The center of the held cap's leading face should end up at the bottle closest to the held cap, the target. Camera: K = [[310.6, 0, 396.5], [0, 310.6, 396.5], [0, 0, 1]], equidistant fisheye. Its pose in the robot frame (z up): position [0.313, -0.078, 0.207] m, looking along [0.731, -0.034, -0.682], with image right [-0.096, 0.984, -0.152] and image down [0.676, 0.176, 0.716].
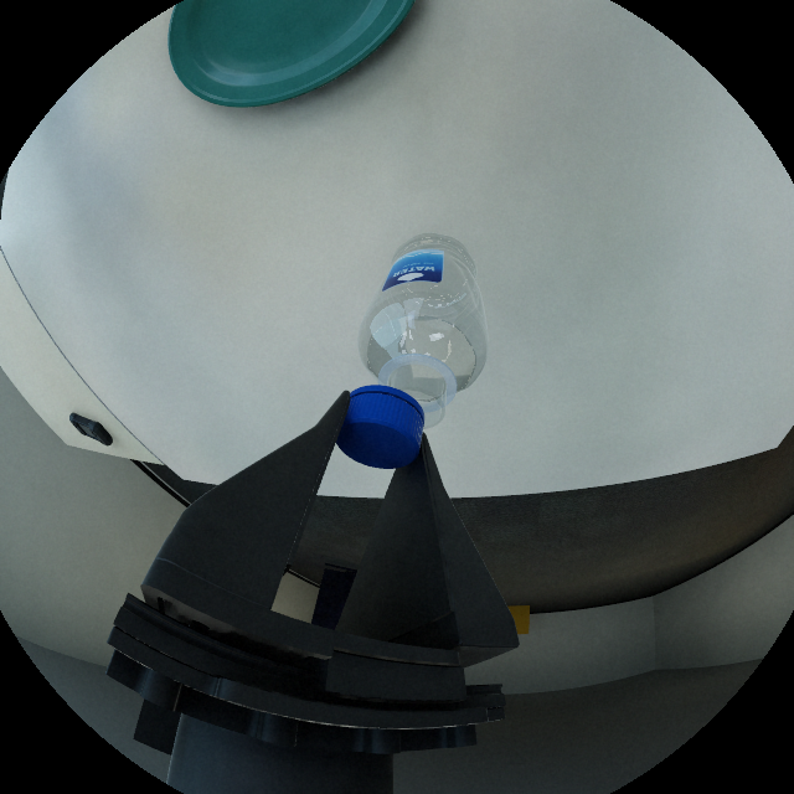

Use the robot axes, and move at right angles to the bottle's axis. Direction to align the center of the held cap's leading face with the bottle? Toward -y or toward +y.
+y

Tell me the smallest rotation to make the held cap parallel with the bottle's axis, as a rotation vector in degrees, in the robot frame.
[-1, -1, 0]

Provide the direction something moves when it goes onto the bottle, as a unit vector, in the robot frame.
[0.00, 0.00, -1.00]

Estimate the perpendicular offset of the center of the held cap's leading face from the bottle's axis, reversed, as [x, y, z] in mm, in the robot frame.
[-0.7, 10.4, 0.0]

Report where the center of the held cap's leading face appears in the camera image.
x=383, y=413

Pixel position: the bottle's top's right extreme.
x=444, y=416

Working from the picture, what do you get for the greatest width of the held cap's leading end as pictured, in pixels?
82 px

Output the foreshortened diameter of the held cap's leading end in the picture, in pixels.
51 px

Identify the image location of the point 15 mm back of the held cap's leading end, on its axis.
x=375, y=447

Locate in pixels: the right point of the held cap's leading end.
x=424, y=422

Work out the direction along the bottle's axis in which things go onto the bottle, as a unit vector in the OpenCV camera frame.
[0.15, -0.72, 0.68]

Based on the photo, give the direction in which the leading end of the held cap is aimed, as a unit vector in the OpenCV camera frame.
[0.17, -0.72, 0.67]

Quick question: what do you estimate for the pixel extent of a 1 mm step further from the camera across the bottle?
1.8

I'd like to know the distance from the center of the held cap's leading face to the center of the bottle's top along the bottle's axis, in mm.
4 mm

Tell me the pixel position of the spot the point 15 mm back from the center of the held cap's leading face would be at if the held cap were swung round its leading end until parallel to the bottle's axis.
x=376, y=447
